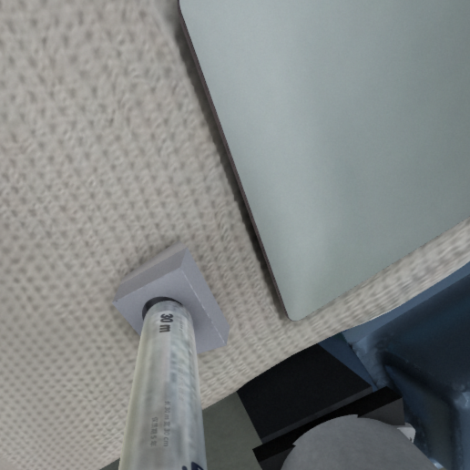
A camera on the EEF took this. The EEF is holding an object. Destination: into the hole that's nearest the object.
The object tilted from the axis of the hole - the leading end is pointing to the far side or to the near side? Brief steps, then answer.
Leading end at (168, 325)
50 mm back along its center line: (166, 362)
If it were straight, that would be at (151, 377)
The difference has a component of 15.4 px to the near side
At about 0.96 px/mm, that's 15.4 / 0.96 = 16.0 mm
Its tail end leans asin(16.0 / 50) = 19° that way, so its leading end points to the far side
Answer: Far side

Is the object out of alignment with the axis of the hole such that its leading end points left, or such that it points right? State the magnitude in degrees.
7 degrees left

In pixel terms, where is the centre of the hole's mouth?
(166, 319)

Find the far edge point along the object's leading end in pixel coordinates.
(162, 347)

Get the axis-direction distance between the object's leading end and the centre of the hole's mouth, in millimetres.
6.0

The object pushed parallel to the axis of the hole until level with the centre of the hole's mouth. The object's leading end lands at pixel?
(170, 319)

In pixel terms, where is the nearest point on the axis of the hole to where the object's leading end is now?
(164, 324)
